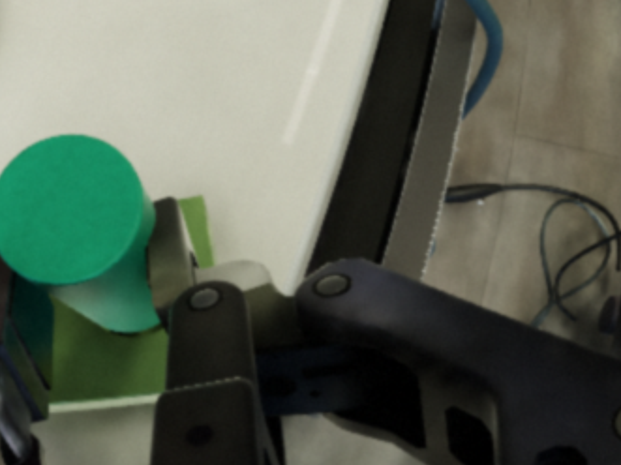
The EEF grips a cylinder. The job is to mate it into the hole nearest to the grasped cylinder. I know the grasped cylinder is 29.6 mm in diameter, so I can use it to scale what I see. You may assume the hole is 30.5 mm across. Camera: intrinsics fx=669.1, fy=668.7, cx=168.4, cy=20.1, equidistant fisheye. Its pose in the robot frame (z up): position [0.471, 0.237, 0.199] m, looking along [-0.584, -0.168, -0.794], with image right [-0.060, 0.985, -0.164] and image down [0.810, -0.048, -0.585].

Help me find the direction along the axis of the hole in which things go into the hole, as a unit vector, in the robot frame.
[0.00, 0.00, -1.00]

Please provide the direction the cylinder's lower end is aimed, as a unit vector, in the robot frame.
[-0.03, -0.02, -1.00]

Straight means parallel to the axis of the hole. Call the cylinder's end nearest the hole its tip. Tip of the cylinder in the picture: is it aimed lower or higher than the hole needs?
higher

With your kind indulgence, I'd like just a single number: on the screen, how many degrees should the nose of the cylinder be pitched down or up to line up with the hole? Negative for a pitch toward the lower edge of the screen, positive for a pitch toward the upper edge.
-2°

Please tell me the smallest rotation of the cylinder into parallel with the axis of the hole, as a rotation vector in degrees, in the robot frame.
[1, -2, 0]

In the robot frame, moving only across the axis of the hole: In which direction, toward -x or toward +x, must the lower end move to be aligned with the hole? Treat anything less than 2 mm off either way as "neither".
neither
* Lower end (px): (129, 278)
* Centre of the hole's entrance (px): (134, 282)
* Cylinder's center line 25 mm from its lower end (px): (107, 255)
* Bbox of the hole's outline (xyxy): [80, 230, 190, 336]
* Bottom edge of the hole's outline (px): (133, 336)
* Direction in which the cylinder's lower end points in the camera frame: [0.15, 0.56, 0.82]
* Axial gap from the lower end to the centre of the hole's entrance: 6 mm
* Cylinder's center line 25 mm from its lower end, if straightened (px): (105, 251)
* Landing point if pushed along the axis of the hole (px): (134, 283)
